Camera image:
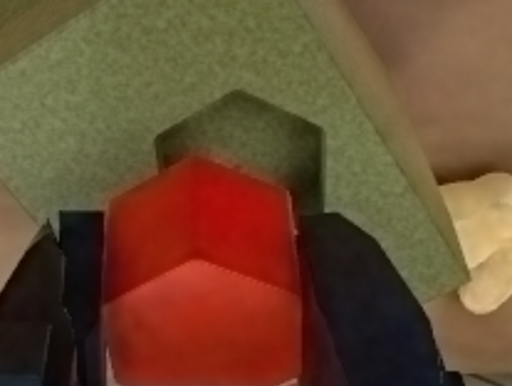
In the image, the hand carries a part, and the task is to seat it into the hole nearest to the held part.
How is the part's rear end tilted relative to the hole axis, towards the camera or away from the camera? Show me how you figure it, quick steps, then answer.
If it were straight, the part would be seen about 32° from end-on
It's seen about 40° from end-on
Its rear end leans 40 - 32 = 8° away from the camera, so its leading end points towards the camera
So: away

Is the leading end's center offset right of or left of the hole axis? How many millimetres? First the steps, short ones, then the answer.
Leading end at [201, 234], hole at [241, 175]
Gap along the axis ≈ 20.6 mm
Pushed straight in, it lands at [202, 177]
Its miss has a component of 38.4 px left
Scale that way ≈ 5.31 px/mm
Offset = 38.4 / 5.31 = 7.2 mm
So: left, 7.2 mm

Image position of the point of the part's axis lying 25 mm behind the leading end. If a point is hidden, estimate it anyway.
[202, 336]

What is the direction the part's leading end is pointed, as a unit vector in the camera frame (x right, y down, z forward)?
[0.00, -0.68, 0.74]
